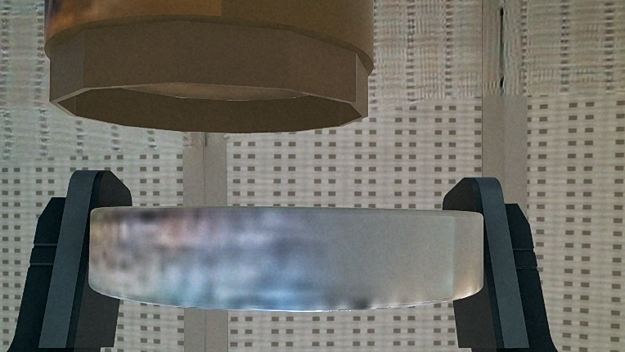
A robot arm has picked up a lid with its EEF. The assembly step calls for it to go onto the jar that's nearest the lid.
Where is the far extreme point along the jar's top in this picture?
(227, 133)

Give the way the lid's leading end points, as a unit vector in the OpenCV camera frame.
[0.01, -1.00, 0.10]

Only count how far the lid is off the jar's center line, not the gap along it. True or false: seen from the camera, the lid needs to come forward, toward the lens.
False

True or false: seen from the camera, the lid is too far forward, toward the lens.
True

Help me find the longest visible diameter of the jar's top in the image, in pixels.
317 px

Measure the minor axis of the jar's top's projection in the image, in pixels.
50 px

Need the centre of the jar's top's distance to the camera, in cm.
12.5 cm

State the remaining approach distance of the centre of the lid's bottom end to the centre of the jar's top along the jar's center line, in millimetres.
24 mm

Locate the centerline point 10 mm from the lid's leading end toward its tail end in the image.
(289, 256)

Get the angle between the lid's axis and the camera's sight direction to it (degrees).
89 degrees

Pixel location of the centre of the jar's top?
(219, 116)

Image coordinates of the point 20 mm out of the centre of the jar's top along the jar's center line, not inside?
(218, 193)

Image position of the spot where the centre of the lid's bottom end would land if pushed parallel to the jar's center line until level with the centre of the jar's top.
(290, 108)

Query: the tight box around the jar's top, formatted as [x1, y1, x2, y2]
[51, 82, 368, 133]

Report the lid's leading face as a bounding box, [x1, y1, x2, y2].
[90, 205, 483, 215]

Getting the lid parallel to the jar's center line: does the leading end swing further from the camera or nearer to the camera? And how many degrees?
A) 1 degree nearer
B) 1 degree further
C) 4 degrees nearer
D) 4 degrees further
C

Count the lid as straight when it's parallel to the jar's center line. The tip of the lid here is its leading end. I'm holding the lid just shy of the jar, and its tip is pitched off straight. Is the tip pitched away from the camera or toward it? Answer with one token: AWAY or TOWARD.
AWAY

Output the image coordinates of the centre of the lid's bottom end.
(290, 212)
